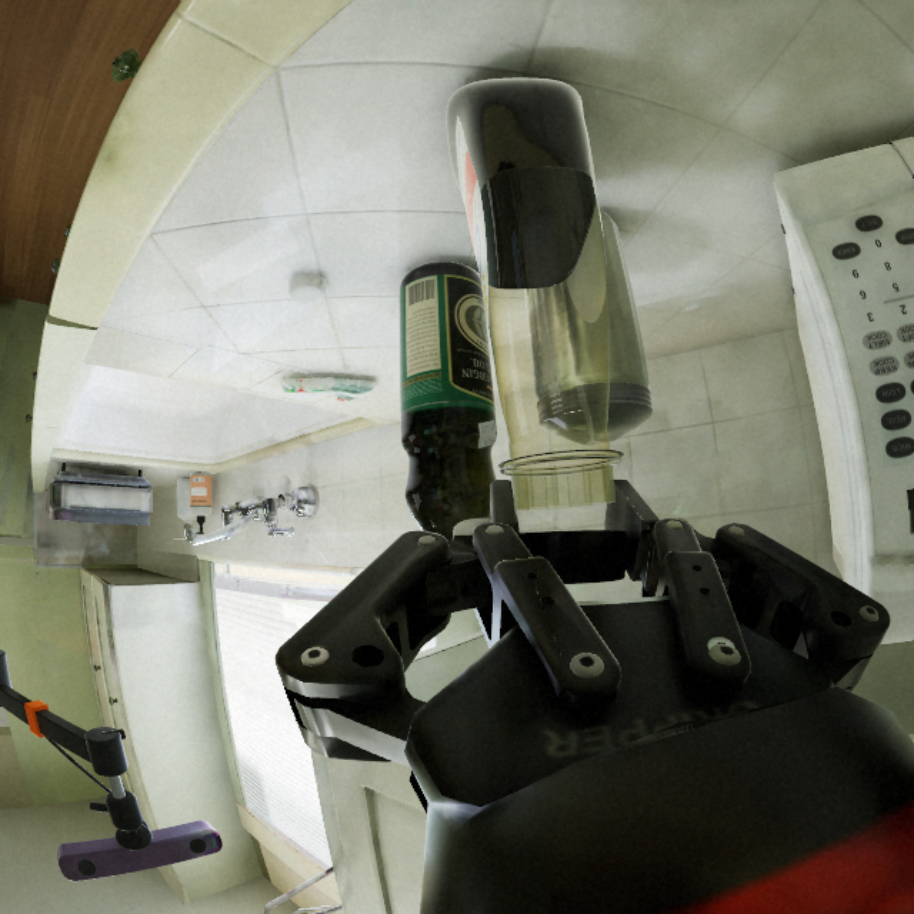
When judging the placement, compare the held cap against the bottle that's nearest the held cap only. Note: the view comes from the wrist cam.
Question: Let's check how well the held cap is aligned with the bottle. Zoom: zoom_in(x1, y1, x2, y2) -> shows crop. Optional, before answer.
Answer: zoom_in(470, 470, 640, 640)
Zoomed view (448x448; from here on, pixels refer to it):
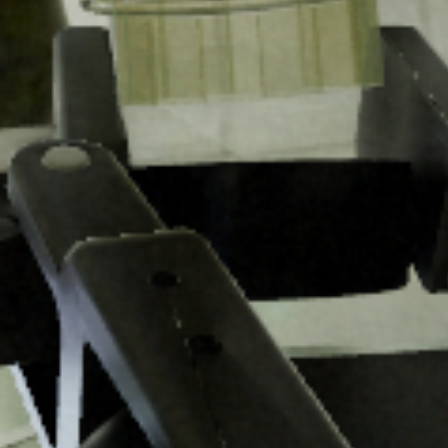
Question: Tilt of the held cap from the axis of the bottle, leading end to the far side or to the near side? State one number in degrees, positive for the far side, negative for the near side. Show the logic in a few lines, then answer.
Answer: If it were straight, the held cap would be seen about 91° from end-on
It's seen about 87° from end-on
Its tail end leans 91 - 87 = 4° to the near side, so its leading end points to the far side
Answer: 4
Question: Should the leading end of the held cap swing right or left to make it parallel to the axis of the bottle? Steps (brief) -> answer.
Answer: Leading end at (255, 168)
10 mm back along its center line: (255, 245)
If it were straight, that would be at (259, 245)
The difference has a component of 4.0 px left
At about 7.76 px/mm, that's 4.0 / 7.76 = 0.5 mm
Its tail end leans asin(0.5 / 10) = 3° that way, so its leading end points right
Answer: left
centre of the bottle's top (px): (249, 96)
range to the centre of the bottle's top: 15.7 cm
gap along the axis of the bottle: 9.2 mm
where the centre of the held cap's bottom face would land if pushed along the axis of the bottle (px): (249, 96)
